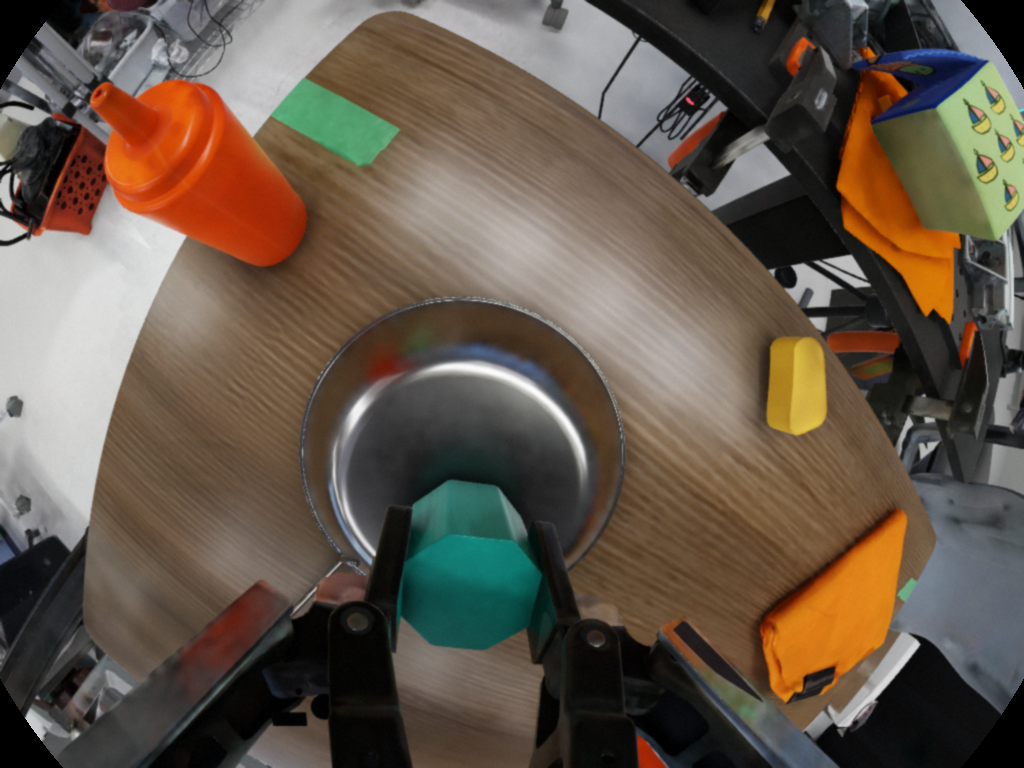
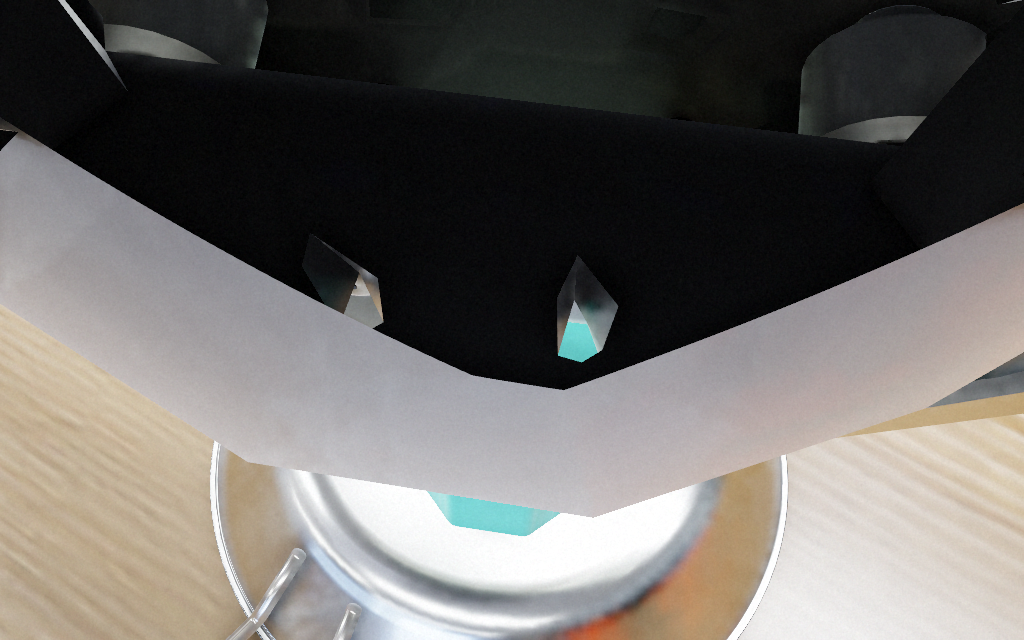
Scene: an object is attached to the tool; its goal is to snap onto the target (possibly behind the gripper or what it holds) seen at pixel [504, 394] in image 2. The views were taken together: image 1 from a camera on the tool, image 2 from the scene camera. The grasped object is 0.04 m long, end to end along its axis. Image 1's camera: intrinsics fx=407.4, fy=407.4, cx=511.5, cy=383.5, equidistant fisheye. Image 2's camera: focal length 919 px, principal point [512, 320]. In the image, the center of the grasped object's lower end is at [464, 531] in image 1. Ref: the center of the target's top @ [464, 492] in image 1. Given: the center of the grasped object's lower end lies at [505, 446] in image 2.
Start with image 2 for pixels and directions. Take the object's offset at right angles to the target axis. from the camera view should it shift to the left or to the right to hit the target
to the left
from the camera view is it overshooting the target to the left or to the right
to the right
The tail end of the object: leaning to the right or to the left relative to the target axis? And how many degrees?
1 deg right
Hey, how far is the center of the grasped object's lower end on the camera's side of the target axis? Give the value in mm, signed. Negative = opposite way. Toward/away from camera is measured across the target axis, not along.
13.6
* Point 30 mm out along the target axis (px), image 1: [466, 531]
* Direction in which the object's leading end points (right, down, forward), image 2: [-0.04, 0.53, 0.85]
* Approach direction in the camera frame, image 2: [-0.03, 0.53, 0.85]
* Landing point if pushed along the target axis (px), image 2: [505, 452]
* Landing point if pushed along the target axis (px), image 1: [464, 527]
